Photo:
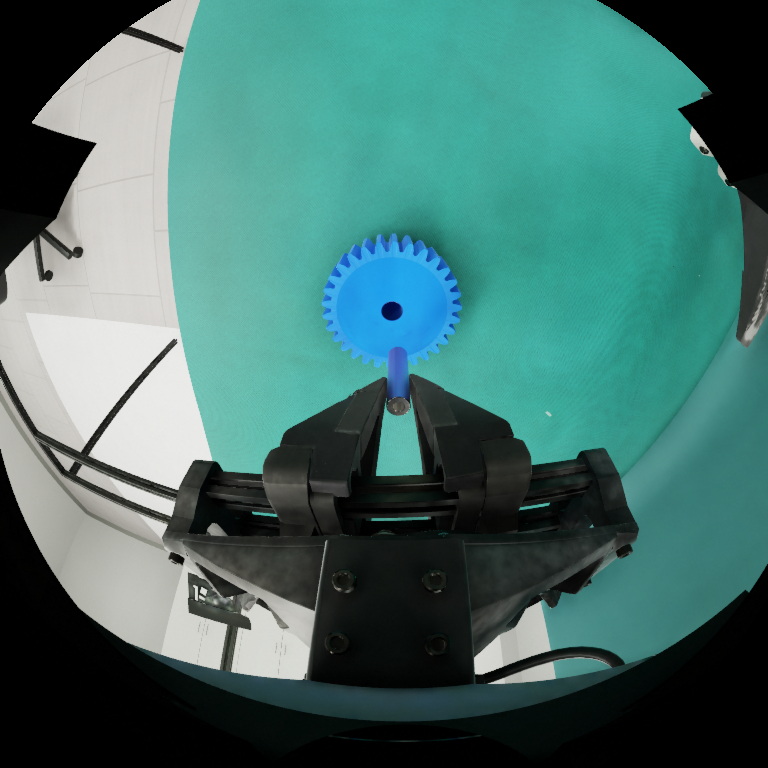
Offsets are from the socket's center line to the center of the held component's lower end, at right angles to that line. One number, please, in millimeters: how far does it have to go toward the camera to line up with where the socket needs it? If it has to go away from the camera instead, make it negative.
+18.2 mm
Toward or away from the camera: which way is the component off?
Away from the camera
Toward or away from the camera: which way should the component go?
Toward the camera
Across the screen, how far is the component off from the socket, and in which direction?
2.4 mm to the right
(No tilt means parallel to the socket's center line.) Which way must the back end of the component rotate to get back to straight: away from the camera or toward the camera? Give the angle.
Away from the camera, 4.0°
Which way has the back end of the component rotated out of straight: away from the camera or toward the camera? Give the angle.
Toward the camera, 4.0°
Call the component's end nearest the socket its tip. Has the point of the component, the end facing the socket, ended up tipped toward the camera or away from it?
Away from it
